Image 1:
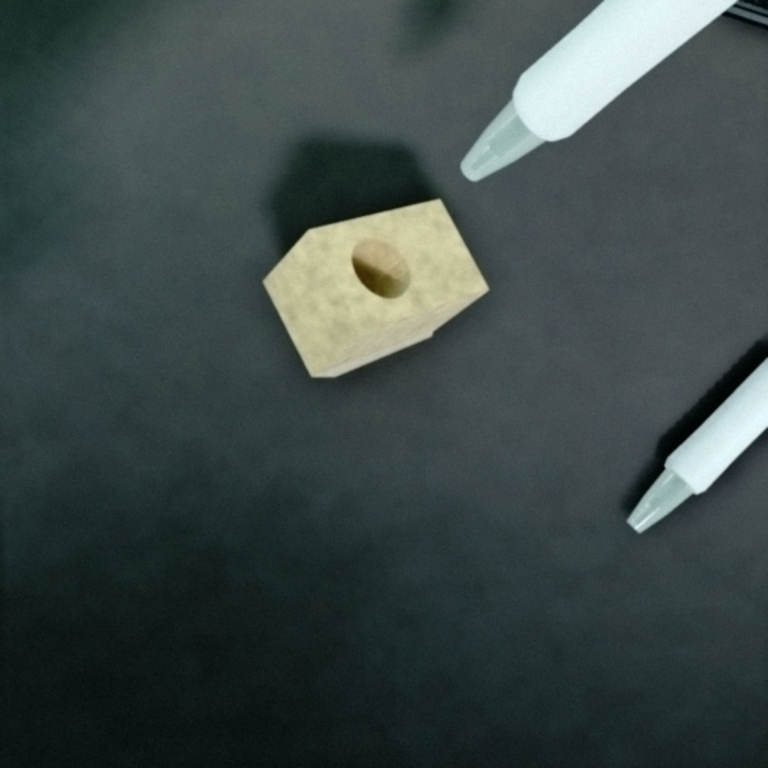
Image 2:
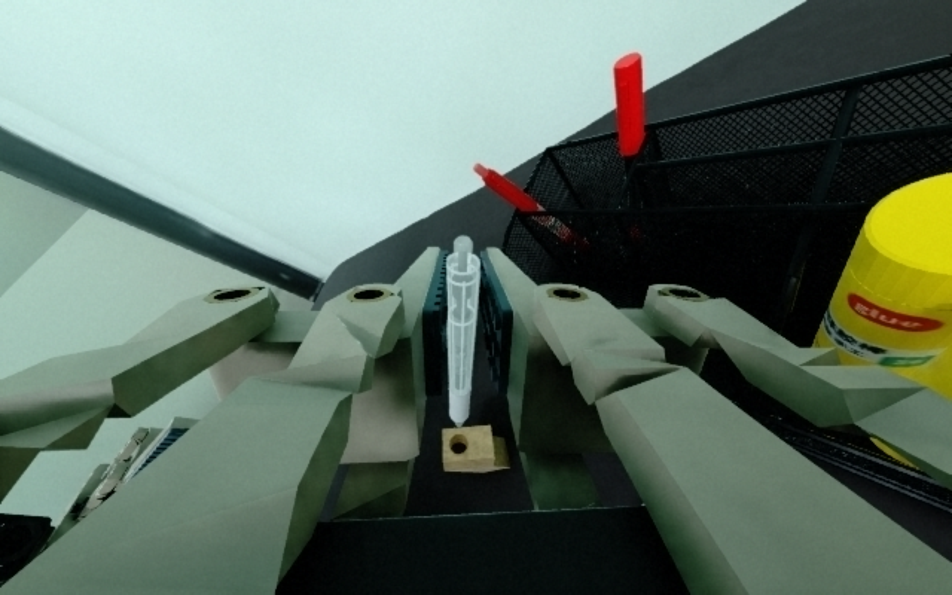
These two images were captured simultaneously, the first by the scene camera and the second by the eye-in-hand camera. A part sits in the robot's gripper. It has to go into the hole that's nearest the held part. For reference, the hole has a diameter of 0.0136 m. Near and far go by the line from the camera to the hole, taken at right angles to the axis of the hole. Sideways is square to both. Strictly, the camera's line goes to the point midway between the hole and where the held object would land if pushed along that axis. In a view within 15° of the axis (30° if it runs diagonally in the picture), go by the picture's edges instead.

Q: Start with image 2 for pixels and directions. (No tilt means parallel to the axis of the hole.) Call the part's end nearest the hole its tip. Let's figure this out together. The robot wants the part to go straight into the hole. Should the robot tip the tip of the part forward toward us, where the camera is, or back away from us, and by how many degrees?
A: Forward toward us, 2 degrees.

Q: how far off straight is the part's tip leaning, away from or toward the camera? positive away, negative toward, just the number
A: +2°

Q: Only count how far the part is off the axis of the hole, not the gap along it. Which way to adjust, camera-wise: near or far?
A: Near.

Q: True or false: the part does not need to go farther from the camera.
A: True

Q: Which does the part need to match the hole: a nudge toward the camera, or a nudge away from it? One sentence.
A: It needs a nudge toward the camera.

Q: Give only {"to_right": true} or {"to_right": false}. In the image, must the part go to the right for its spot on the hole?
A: {"to_right": false}

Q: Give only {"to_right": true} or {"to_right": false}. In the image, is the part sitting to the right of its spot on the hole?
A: {"to_right": true}

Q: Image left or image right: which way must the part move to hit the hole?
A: Image left
